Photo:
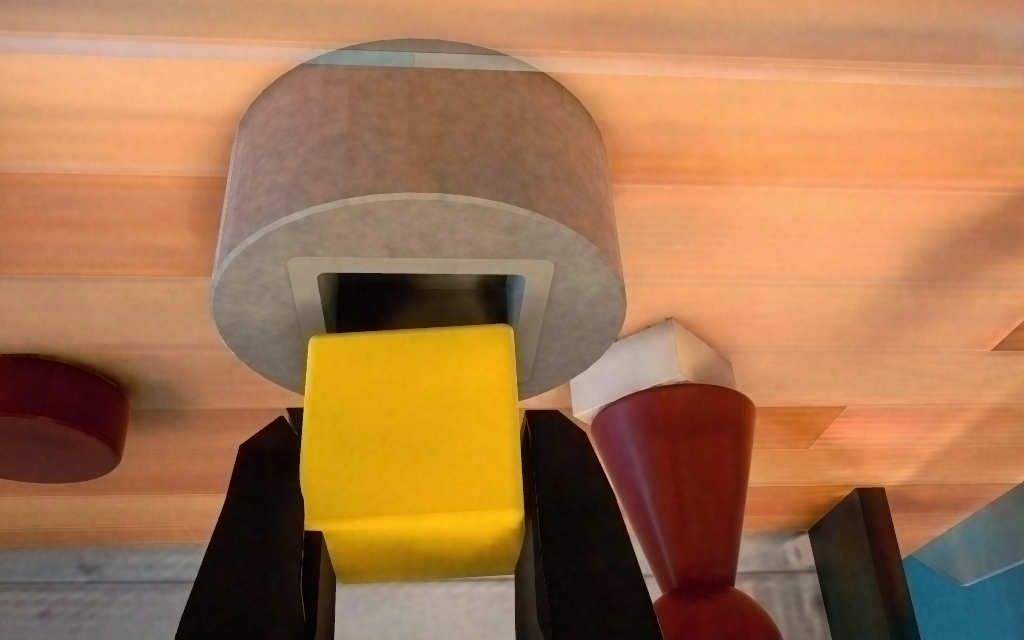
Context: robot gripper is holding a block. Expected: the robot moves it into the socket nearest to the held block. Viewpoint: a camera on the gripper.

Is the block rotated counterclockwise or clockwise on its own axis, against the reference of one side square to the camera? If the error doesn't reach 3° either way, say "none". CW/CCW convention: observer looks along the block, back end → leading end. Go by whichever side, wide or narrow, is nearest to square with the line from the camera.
Counterclockwise

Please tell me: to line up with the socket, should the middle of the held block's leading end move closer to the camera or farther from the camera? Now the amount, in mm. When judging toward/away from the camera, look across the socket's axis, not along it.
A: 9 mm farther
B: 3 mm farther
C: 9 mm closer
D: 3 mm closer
D

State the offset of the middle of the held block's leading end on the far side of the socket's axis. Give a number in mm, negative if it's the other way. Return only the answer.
3

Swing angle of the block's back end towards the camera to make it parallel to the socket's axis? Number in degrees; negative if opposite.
2

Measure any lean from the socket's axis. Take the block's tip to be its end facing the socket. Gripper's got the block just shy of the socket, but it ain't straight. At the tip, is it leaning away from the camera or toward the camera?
Toward

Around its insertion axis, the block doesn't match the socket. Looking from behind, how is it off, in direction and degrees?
Counter-clockwise by 7°

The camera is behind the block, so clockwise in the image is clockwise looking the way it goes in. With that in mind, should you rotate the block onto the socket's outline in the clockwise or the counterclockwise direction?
Rotate it in the clockwise direction.
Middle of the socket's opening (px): (422, 327)
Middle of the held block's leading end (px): (422, 371)
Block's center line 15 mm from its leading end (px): (422, 461)
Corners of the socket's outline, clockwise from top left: (315, 272), (527, 274), (509, 372), (333, 373)
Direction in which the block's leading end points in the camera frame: [-0.05, -0.86, 0.50]
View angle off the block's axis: 63°

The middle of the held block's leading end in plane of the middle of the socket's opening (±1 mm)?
No
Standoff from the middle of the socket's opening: 6 mm
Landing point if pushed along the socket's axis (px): (422, 337)
